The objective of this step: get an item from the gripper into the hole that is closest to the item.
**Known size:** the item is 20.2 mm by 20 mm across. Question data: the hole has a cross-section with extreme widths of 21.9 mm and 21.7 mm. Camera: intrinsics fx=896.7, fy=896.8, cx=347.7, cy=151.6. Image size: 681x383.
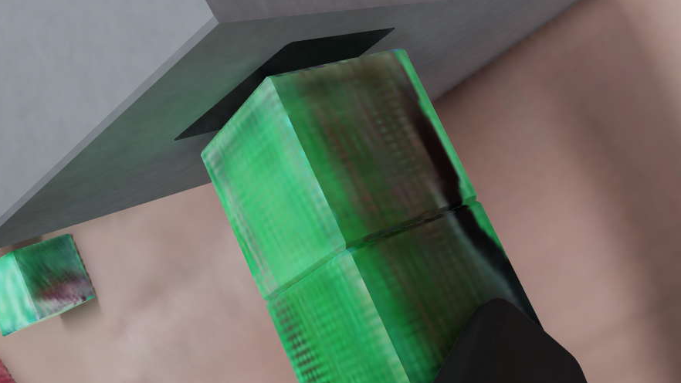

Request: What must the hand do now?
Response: Tilt the item's back end 4 deg right and 4 deg away from the camera, pivoting on its leading end. Roll it 17 deg clockwise, as seen from its back end. Shift the item 0.9 mm away from the camera. Then slide it straight in.
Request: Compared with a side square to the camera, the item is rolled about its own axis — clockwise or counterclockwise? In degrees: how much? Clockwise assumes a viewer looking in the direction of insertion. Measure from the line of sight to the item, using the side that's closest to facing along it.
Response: 36 deg clockwise
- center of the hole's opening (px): (286, 83)
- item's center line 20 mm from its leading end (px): (370, 251)
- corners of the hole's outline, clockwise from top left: (171, 141), (289, 42), (397, 27), (285, 113)
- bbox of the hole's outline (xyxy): [171, 27, 397, 141]
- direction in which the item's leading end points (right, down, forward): [-0.42, -0.89, 0.20]
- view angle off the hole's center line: 76 deg
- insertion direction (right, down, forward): [-0.48, -0.87, 0.14]
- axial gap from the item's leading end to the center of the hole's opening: 2.8 mm
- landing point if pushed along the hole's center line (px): (288, 80)
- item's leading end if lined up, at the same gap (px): (297, 102)
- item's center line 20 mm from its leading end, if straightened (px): (381, 247)
